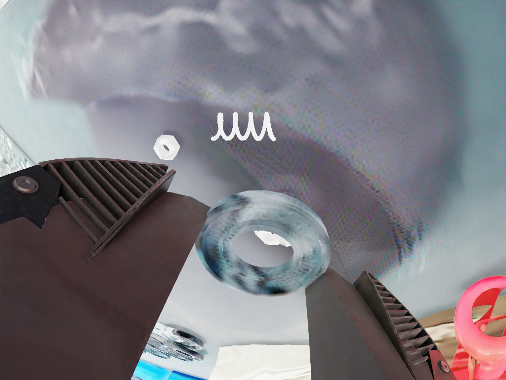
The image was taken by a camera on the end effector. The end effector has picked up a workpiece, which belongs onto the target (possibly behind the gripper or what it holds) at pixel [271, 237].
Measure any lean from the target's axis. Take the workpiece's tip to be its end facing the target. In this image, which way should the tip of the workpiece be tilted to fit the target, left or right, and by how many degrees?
Right, 3 degrees
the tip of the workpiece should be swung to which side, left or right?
right
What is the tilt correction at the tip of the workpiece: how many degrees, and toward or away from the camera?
5° toward the camera
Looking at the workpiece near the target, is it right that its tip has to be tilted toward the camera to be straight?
Yes
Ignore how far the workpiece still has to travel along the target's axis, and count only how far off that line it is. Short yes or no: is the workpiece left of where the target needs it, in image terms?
Yes
